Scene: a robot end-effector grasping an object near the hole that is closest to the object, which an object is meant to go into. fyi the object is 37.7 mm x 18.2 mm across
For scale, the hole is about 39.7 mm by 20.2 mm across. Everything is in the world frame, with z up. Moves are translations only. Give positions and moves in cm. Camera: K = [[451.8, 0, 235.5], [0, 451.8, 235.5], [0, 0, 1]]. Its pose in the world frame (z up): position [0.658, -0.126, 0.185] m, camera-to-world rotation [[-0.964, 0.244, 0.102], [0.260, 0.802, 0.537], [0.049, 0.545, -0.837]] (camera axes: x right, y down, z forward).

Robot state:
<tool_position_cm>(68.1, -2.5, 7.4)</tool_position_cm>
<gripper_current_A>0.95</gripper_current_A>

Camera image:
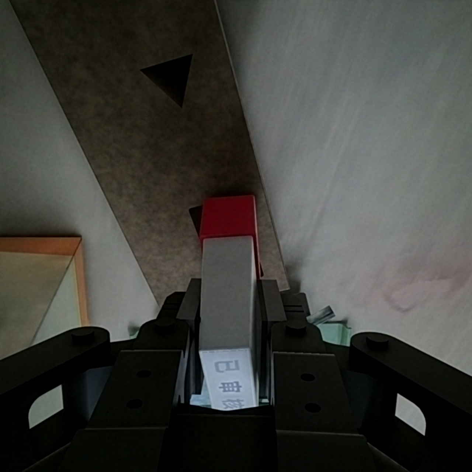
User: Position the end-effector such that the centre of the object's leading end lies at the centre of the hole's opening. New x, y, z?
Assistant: (68.5, -2.0, 6.9)
